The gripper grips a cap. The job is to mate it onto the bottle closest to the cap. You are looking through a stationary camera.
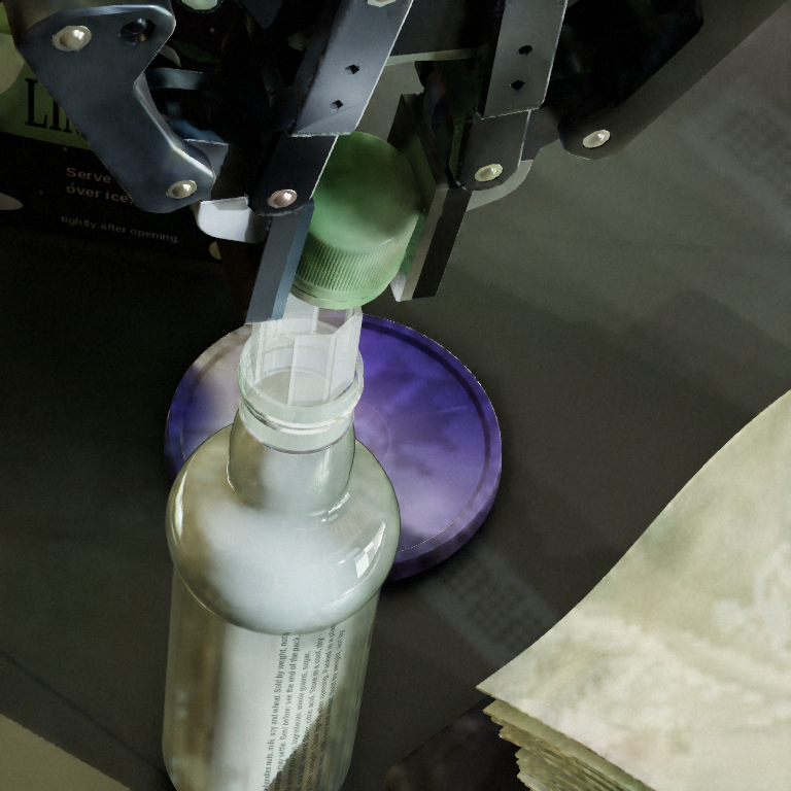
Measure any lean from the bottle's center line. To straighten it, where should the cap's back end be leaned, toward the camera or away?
It should be leaned away from the camera.
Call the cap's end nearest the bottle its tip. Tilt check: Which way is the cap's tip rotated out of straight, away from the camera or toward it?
The tip is rotated 13° away from the camera.
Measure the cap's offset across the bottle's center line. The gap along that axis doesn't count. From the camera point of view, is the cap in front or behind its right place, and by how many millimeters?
Behind, 1.6 mm
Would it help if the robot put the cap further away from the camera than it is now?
No
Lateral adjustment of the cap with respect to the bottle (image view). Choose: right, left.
Left
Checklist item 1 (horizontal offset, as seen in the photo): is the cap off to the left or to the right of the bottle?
Right
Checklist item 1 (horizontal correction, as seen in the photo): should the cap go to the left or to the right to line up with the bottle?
Left
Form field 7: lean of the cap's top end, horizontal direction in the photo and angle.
Right, 7°
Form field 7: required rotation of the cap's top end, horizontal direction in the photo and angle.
Left, 7°
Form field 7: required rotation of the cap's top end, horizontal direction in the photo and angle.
Left, 7°
